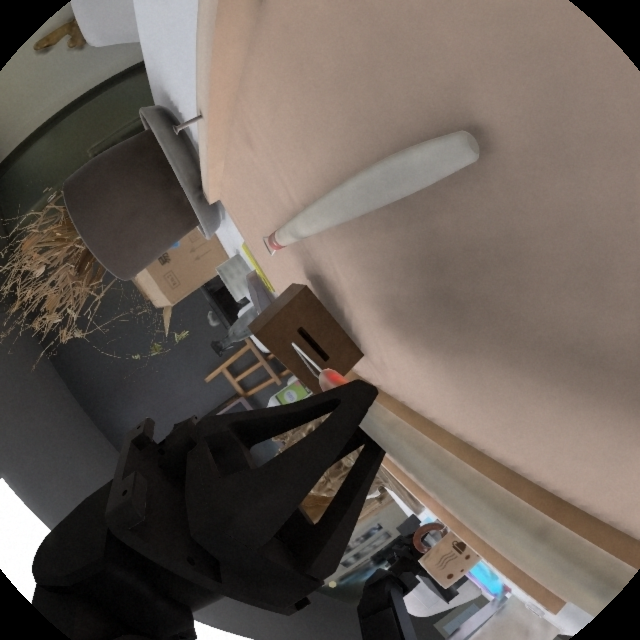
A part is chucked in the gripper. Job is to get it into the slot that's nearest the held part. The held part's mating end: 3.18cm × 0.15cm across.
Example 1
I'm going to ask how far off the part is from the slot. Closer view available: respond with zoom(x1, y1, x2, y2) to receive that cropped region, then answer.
zoom(260, 310, 370, 420)
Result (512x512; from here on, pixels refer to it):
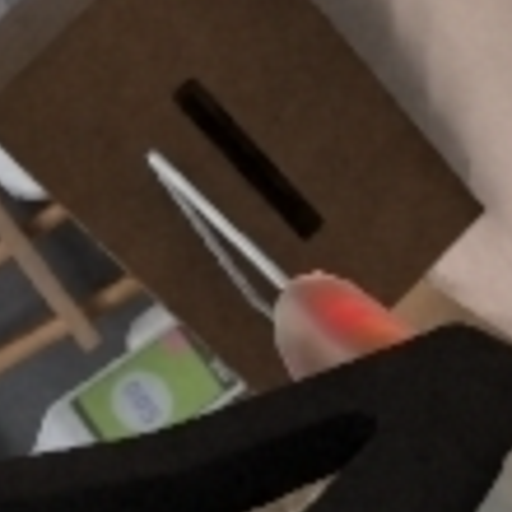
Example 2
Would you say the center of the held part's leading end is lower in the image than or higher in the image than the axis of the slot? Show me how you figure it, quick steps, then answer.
Leading end at (198, 223), slot at (251, 161)
Gap along the axis ≈ 0.8 mm
Pushed straight in, it lands at (196, 222)
Its miss has a component of 54.2 px toward the bottom of the picture
Scale that way ≈ 6.06 px/mm
Offset = 54.2 / 6.06 = 8.9 mm
So: lower
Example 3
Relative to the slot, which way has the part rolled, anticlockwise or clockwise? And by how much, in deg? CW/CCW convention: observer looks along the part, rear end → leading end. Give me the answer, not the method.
clockwise, 8°
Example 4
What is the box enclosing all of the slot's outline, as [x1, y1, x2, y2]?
[169, 73, 327, 243]
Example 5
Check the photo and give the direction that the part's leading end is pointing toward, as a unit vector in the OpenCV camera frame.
[-0.37, -0.16, 0.91]
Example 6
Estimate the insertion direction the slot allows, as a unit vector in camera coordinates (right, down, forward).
[-0.38, -0.16, 0.91]
